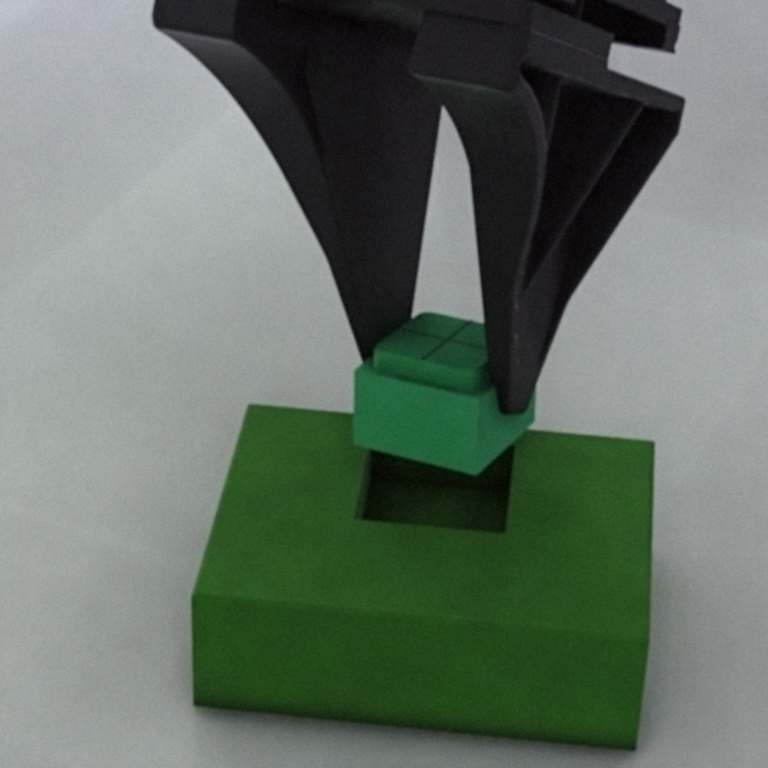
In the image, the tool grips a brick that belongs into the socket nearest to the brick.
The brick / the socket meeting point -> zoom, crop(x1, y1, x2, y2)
crop(320, 320, 620, 620)
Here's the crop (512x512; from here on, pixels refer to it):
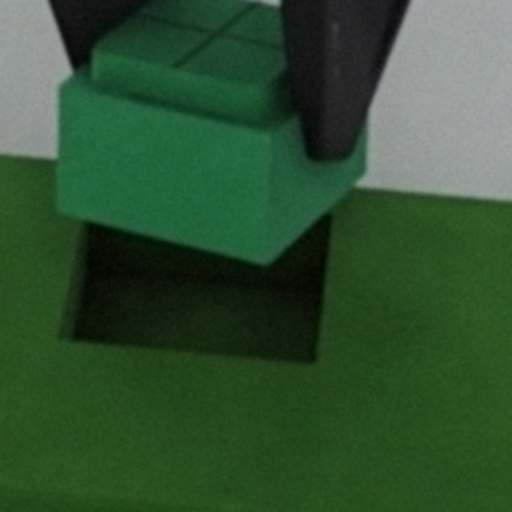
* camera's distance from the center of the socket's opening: 53.3 cm

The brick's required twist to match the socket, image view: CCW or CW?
CCW

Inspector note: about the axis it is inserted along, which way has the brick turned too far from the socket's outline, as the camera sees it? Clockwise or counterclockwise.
clockwise
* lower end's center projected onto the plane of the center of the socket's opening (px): (209, 262)
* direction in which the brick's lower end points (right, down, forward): [-0.01, 0.91, 0.43]

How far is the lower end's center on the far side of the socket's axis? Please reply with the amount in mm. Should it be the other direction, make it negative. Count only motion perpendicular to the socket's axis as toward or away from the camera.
3.2

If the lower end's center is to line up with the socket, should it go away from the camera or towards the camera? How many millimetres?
towards, 3.2 mm
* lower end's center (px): (213, 193)
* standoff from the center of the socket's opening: 11.7 mm

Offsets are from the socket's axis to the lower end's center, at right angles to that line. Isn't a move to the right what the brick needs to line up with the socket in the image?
No

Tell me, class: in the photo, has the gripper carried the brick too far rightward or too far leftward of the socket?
It has carried it too far rightward.
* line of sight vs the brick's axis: 63.6°
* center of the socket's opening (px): (198, 275)

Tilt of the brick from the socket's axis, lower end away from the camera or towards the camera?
towards
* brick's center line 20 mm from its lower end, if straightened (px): (220, 71)

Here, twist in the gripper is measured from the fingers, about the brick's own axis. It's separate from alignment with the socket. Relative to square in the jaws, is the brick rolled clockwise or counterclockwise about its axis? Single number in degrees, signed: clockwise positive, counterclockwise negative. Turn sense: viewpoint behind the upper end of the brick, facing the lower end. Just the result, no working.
-0.1

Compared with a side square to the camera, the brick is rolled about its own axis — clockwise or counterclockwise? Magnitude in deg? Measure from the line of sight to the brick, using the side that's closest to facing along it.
clockwise, 25.9°

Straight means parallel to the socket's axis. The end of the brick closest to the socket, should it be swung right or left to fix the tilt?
It should be swung left.

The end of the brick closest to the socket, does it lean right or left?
It leans right.
